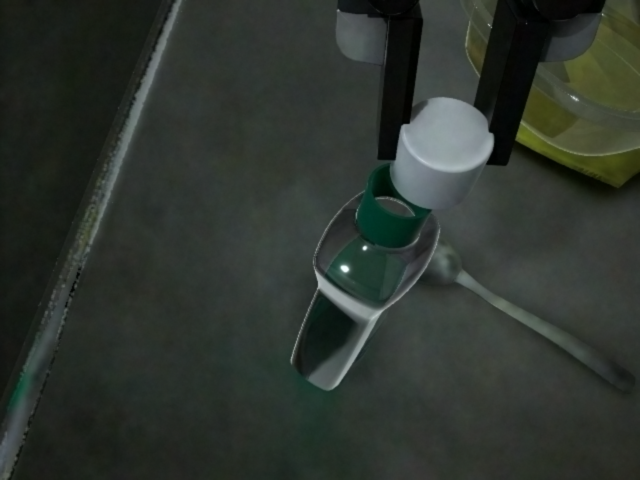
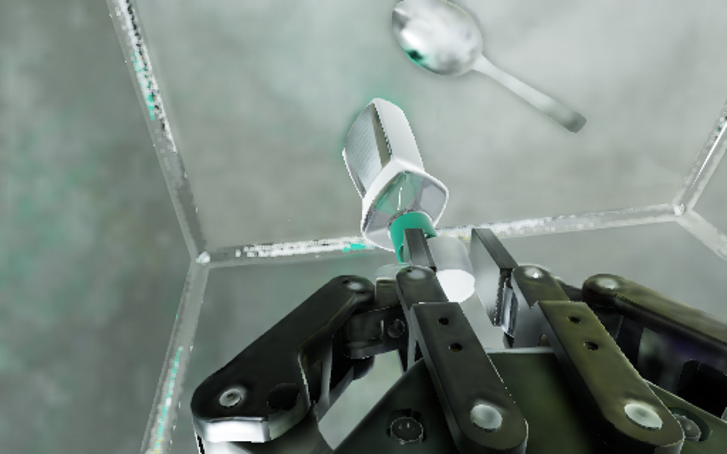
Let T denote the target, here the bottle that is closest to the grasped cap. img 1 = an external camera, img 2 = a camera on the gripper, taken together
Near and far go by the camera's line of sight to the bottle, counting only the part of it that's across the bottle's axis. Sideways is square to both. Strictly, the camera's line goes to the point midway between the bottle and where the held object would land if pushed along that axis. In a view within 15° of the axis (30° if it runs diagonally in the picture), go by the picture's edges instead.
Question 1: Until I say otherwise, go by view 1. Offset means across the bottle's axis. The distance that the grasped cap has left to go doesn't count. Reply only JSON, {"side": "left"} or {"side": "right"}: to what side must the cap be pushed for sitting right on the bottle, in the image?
{"side": "left"}
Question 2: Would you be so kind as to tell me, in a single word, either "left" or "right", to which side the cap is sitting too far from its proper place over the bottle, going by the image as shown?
right
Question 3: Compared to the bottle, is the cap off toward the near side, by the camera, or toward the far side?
Toward the far side, 4.3 mm.
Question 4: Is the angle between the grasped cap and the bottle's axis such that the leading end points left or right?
Right
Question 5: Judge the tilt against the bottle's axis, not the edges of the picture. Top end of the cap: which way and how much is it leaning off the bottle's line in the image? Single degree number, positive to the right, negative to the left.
-3°
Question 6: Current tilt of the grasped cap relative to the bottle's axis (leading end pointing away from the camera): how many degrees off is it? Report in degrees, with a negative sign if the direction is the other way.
7
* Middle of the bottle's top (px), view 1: [402, 189]
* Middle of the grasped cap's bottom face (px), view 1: [431, 173]
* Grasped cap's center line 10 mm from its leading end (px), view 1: [440, 151]
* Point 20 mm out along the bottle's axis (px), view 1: [424, 141]
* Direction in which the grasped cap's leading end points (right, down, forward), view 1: [-0.03, 0.45, 0.89]
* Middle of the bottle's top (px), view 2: [419, 251]
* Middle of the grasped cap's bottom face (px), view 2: [438, 255]
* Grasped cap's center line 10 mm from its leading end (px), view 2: [443, 273]
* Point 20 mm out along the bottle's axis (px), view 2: [432, 283]
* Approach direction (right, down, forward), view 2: [-0.15, -0.60, 0.79]
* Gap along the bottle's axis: 6.3 mm
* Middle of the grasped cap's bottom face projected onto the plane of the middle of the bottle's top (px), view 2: [434, 246]
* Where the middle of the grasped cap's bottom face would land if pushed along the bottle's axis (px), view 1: [424, 187]
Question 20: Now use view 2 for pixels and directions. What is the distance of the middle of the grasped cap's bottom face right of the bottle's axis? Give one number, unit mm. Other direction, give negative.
6.8
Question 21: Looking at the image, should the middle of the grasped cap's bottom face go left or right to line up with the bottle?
Left
